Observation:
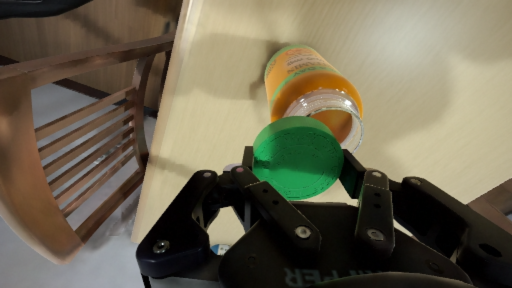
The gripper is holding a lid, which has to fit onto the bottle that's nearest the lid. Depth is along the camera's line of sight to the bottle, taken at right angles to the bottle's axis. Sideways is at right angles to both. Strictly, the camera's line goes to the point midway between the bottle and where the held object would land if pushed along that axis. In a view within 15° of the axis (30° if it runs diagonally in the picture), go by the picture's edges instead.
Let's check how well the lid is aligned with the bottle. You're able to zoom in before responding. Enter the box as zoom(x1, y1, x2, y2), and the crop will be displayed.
zoom(200, 40, 420, 260)
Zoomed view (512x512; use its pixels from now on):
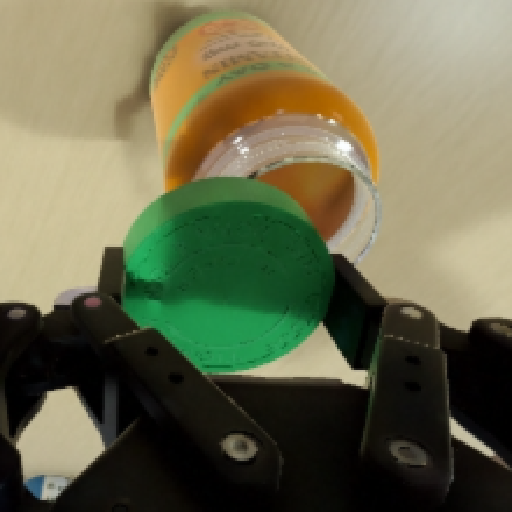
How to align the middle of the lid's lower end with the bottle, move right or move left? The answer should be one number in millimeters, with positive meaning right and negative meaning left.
+29.0
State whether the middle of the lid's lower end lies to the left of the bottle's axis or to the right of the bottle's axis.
left
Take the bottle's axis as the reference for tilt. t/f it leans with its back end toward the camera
true
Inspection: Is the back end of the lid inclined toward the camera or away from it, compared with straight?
The back end is inclined 4° toward the camera.
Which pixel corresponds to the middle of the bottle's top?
[293, 234]
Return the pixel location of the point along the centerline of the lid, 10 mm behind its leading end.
[221, 283]
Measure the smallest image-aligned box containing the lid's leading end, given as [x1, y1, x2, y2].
[119, 176, 316, 340]
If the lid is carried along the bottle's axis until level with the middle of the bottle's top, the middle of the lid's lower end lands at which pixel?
[213, 254]
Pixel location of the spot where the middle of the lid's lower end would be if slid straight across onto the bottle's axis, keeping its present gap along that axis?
[300, 247]
